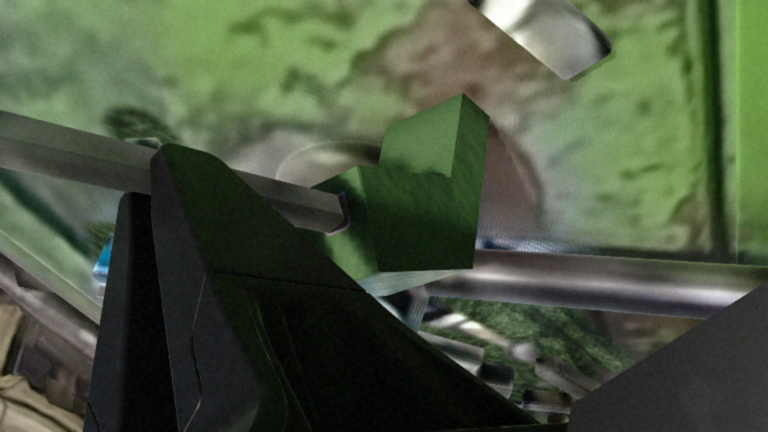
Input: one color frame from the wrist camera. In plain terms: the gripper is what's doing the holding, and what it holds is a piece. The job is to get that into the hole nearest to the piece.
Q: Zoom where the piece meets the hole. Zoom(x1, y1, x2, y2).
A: zoom(240, 150, 390, 300)
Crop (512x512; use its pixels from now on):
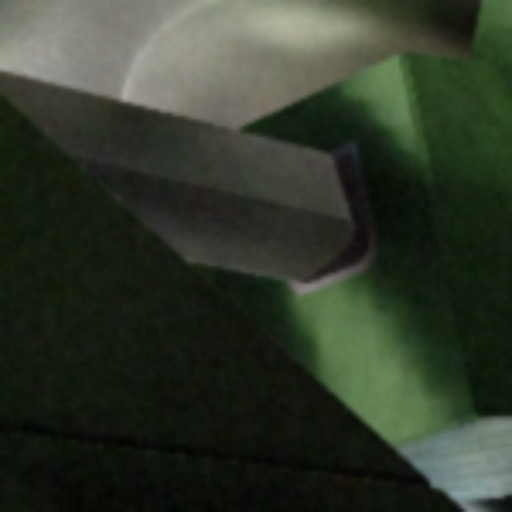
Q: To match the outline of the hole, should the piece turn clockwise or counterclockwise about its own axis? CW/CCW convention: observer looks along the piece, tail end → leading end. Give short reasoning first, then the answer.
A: Across its leading end, its midline runs from x=308, y=182 to x=333, y=266
Matched to the hole, that would run from x=316, y=177 to x=325, y=271
So it's rolled about 14° counterclockwise
So: Clockwise
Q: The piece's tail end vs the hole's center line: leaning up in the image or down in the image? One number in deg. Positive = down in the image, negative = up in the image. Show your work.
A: Leading end at x=321, y=224
10 mm back along its center line: x=191, y=195
If it were straight, that would be at x=199, y=218
The difference has a component of 22.6 px up in the image
At about 17.75 px/mm, that's 22.6 / 17.75 = 1.3 mm
Its tail end leans asin(1.3 / 10) = 7° that way, so its leading end points down in the image
So: -7
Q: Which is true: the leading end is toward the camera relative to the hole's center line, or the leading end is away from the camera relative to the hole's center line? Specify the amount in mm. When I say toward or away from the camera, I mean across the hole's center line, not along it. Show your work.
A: Leading end at x=321, y=224, hole at x=321, y=221
Gap along the axis ≈ 1.9 mm
Pushed straight in, it lands at x=343, y=225
Its miss has a component of 21.6 px toward the camera
Scale that way ≈ 12.21 px/mm
Offset = 21.6 / 12.21 = 1.8 mm
So: Toward, 1.8 mm
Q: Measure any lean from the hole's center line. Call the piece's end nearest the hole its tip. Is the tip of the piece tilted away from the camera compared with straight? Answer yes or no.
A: no
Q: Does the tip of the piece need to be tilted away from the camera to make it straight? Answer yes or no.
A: yes
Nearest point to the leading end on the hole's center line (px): x=299, y=220
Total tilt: 9 degrees
